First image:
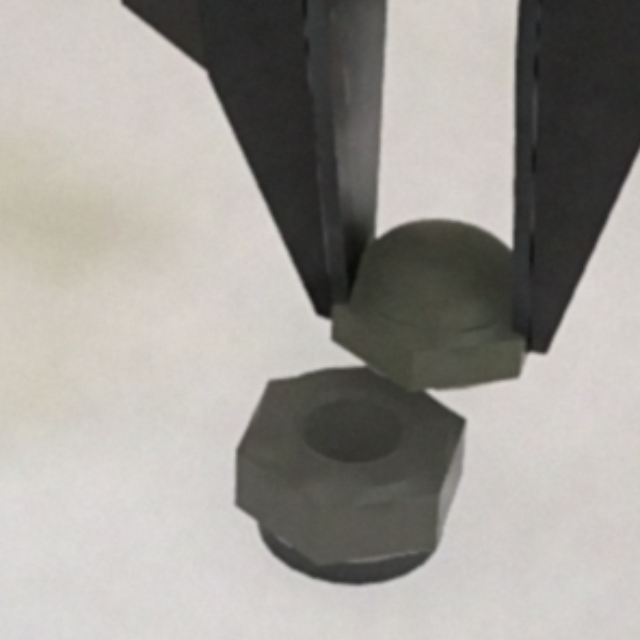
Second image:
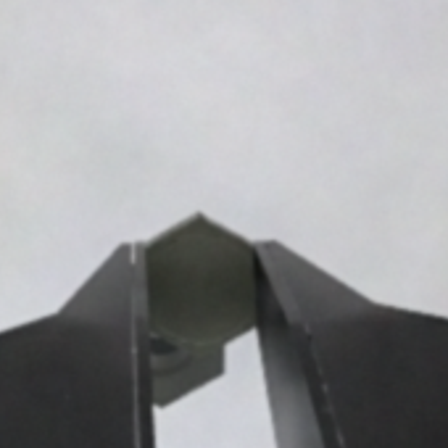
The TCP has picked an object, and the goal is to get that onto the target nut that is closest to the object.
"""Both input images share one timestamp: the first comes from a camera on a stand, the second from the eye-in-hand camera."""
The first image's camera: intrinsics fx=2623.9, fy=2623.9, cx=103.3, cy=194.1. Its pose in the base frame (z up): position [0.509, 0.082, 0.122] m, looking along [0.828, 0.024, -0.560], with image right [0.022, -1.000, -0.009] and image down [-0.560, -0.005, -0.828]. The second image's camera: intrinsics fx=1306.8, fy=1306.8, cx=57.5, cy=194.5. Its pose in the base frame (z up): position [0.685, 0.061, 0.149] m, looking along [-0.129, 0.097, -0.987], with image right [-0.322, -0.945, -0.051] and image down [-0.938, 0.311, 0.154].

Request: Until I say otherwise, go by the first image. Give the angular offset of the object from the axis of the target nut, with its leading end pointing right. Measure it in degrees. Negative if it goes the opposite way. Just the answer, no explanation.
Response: 0
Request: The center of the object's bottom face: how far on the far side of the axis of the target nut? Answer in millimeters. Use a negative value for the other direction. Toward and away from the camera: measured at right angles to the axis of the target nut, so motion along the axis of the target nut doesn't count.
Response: 6.5
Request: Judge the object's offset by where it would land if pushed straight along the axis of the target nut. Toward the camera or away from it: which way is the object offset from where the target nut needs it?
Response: Away
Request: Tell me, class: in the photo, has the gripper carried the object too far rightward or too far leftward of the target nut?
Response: It has carried it too far rightward.
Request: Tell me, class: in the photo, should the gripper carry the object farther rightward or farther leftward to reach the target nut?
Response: It should carry it farther leftward.
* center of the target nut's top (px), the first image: (353, 424)
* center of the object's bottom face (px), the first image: (436, 336)
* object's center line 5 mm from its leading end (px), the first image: (440, 277)
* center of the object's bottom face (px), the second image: (197, 280)
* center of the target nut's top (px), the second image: (161, 340)
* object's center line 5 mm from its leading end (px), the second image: (200, 290)
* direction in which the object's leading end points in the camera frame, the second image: [0.05, -0.15, 0.99]
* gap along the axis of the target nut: 3.0 mm
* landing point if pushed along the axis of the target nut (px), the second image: (196, 274)
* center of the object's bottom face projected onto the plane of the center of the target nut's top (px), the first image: (433, 371)
